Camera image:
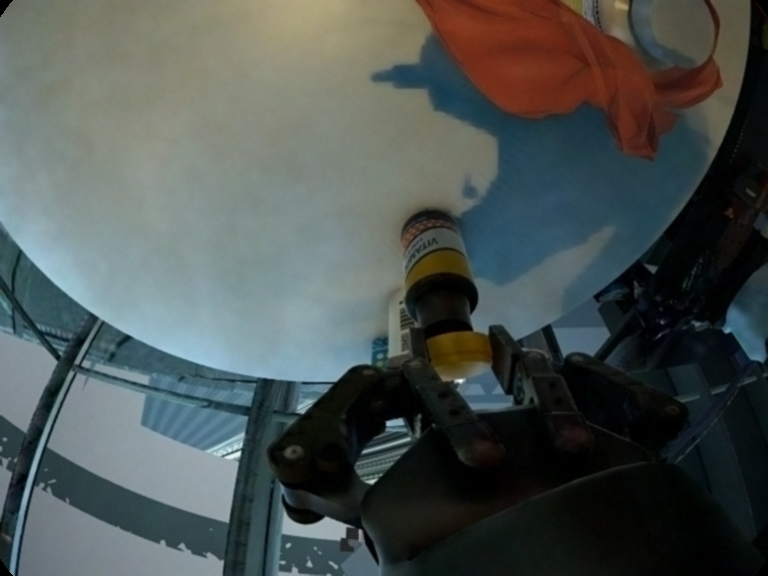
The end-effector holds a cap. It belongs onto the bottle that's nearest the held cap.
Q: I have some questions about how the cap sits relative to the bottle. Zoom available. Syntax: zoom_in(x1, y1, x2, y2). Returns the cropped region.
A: zoom_in(420, 270, 520, 370)
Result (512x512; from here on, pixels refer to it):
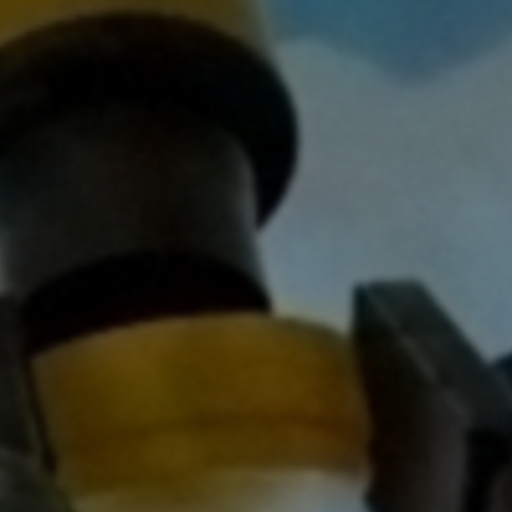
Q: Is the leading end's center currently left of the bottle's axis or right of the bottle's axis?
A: Right
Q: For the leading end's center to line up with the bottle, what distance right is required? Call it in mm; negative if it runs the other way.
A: -3.3
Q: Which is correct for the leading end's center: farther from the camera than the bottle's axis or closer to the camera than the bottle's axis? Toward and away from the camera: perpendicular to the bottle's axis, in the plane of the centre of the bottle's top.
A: Closer
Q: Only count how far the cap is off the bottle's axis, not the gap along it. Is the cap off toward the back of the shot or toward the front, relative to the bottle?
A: Toward the front
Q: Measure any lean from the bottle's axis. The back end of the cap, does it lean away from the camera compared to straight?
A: Yes
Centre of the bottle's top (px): (137, 341)
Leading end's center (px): (174, 386)
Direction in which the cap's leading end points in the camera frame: [-0.04, -0.86, 0.50]
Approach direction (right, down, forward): [0.01, -0.70, 0.71]
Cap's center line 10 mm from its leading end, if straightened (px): (185, 465)
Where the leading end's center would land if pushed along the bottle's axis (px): (162, 308)
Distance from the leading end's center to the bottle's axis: 6.3 mm
